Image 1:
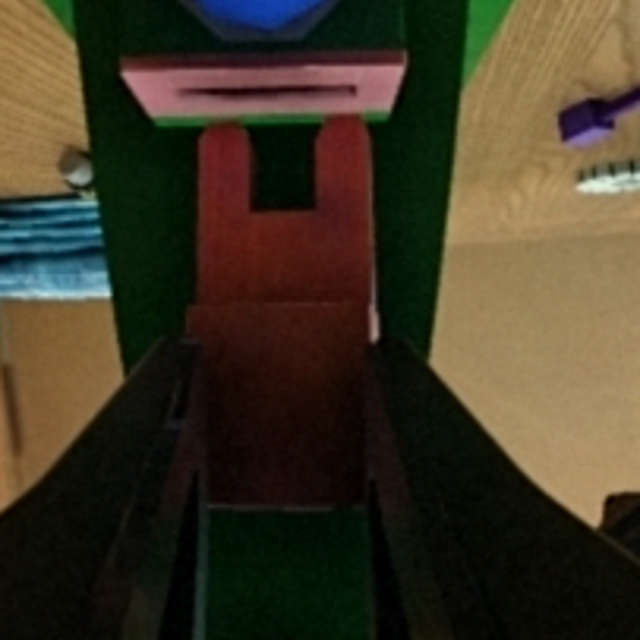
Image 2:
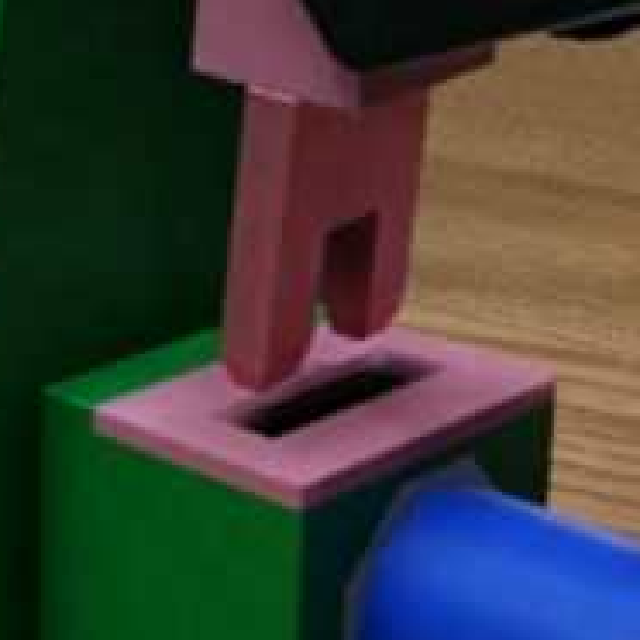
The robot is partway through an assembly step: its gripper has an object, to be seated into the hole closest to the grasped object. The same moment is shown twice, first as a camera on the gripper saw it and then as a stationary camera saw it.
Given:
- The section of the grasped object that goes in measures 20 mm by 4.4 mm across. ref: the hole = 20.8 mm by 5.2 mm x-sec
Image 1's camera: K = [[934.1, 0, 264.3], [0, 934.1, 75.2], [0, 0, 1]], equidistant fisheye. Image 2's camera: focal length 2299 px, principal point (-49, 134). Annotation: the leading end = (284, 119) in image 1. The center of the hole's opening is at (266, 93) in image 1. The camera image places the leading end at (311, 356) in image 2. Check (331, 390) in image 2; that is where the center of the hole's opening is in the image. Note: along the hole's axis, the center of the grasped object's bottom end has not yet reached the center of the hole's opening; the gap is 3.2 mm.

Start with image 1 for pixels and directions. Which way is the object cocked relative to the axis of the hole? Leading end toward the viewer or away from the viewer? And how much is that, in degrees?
away, 5 degrees
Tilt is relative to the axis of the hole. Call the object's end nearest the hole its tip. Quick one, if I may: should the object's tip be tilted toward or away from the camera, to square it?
Toward
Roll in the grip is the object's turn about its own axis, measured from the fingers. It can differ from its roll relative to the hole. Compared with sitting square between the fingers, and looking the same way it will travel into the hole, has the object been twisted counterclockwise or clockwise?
counterclockwise
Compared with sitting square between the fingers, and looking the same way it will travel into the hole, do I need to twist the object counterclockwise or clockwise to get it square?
clockwise
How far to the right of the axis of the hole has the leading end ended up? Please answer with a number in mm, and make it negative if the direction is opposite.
2.2
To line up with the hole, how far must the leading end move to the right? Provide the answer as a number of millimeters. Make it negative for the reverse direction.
-2.2
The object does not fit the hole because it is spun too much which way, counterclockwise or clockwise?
counterclockwise
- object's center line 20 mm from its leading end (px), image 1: (286, 285)
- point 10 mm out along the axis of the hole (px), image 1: (267, 175)
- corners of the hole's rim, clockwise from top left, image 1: (177, 89), (353, 85), (351, 97), (183, 101)
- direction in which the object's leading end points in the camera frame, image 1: [0.00, -0.93, 0.36]
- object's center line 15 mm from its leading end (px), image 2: (333, 171)
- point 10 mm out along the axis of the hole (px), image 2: (337, 267)
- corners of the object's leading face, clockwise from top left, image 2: (220, 384), (355, 316), (396, 330), (263, 400)
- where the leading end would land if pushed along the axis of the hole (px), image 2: (309, 395)
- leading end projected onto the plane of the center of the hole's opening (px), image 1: (284, 94)
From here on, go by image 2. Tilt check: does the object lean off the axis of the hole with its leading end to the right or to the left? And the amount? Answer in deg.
left, 4 degrees
